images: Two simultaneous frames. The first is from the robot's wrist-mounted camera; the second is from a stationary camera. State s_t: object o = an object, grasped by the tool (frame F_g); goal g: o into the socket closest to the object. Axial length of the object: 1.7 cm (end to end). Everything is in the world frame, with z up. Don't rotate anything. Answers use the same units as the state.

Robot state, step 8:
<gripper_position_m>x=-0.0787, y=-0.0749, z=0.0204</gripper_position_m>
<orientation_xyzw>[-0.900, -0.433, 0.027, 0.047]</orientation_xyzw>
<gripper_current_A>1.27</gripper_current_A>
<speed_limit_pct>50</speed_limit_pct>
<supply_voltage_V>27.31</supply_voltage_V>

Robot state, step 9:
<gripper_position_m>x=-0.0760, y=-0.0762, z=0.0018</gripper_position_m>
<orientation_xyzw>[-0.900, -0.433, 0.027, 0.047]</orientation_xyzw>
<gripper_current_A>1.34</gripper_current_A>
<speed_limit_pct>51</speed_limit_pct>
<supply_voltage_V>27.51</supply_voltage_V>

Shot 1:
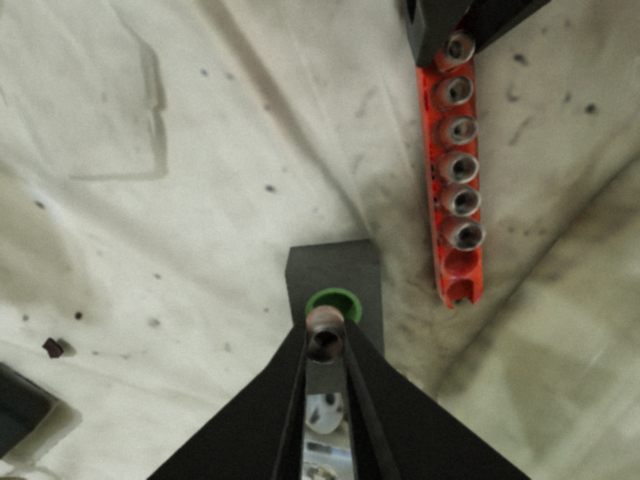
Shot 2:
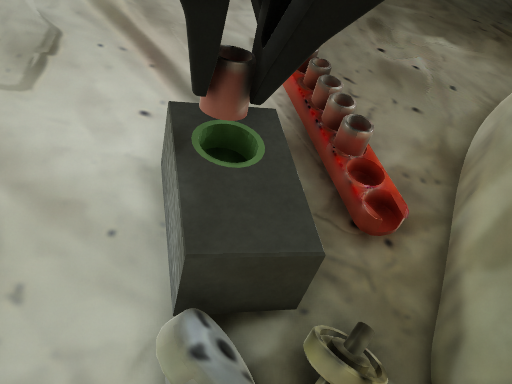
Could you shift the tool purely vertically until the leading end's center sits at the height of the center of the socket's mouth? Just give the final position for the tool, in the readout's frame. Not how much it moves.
x=-0.0760, y=-0.0762, z=-0.0085
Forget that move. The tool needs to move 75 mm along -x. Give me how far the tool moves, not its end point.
x=-0.0750, y=0.0000, z=0.0000
